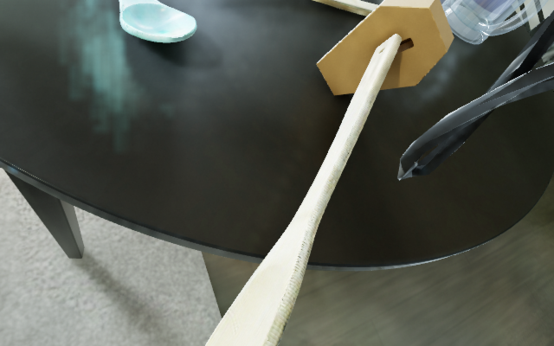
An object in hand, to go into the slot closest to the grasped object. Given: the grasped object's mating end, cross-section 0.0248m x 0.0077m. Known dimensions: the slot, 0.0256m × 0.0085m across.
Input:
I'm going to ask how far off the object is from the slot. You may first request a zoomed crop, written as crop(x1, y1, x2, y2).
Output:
crop(330, 0, 440, 110)
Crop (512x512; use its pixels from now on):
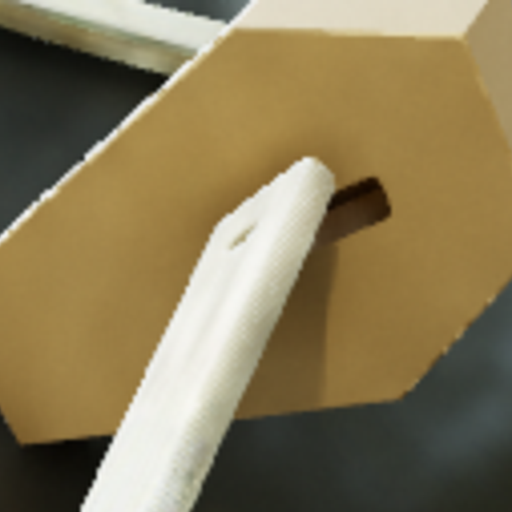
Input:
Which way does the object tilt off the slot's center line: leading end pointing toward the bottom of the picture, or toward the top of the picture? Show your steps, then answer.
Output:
Leading end at [277, 199]
50 mm back along its center line: [197, 359]
If it were straight, that would be at [184, 319]
The difference has a component of 36.7 px toward the bottom of the picture
At about 5.48 px/mm, that's 36.7 / 5.48 = 6.7 mm
Its tail end leans asin(6.7 / 50) = 8° that way, so its leading end points toward the top of the picture
Answer: up
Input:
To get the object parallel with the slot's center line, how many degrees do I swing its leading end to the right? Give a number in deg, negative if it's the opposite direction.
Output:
4
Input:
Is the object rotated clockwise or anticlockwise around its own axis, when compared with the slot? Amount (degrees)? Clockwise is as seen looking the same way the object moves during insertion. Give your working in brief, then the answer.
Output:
Across its leading end, its midline runs from [265, 185] to [289, 213]
Matched to the slot, that would run from [268, 183] to [286, 215]
So it's rolled about 13° anticlockwise
Answer: 13° anticlockwise
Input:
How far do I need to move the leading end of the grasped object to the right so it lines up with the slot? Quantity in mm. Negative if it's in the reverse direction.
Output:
8.2
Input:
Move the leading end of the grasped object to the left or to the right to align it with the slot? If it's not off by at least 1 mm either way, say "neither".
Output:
right
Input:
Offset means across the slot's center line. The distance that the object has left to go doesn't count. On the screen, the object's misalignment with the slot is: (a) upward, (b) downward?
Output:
(a) upward
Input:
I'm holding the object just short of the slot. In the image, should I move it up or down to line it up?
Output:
down
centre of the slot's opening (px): [320, 223]
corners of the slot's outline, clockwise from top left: [249, 231], [377, 173], [395, 215], [267, 270]
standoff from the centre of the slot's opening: 3.7 mm
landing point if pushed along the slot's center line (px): [283, 191]
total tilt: 9°
